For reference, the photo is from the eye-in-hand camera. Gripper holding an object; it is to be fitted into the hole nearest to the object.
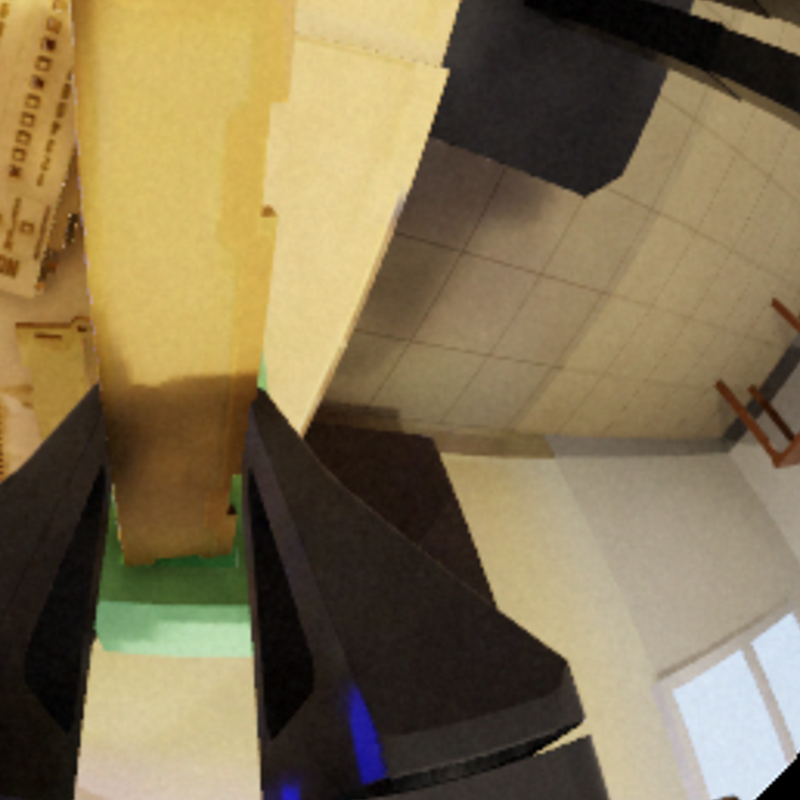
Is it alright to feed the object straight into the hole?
Not yet. Roll the object 9.8 degrees clockwise, as seen from its rear end. Then push it straight in.
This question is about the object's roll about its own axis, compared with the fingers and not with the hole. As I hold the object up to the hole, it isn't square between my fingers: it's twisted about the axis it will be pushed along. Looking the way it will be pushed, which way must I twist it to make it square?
Clockwise
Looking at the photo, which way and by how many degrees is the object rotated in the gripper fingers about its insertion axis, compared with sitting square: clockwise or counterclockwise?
counterclockwise, 8.9°
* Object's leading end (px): (176, 556)
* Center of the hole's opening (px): (179, 556)
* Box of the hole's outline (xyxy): [118, 543, 238, 567]
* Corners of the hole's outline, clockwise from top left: (121, 543), (238, 547), (238, 567), (118, 563)
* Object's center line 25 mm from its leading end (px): (177, 504)
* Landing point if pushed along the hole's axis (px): (176, 557)
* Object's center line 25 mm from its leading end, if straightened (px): (176, 503)
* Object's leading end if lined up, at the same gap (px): (179, 555)
